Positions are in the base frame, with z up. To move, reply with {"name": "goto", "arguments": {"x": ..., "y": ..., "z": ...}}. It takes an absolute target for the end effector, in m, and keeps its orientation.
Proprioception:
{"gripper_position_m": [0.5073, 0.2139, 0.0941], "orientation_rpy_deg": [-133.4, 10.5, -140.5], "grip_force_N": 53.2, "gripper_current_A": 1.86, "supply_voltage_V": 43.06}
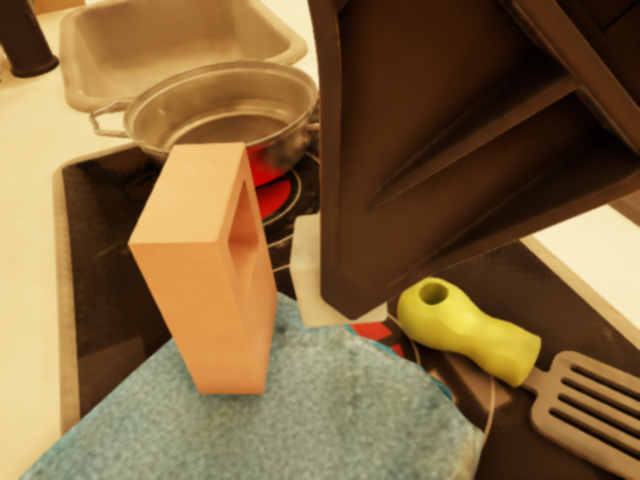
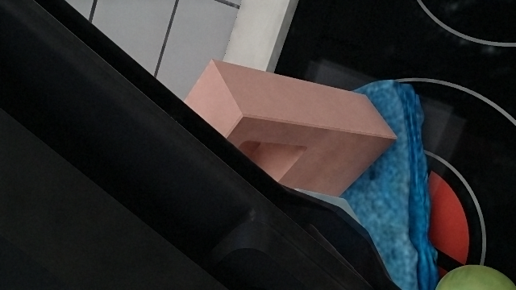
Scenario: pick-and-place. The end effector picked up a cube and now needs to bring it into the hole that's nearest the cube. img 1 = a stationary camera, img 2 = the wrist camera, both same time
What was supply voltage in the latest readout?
43.06 V

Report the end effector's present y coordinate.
0.2139
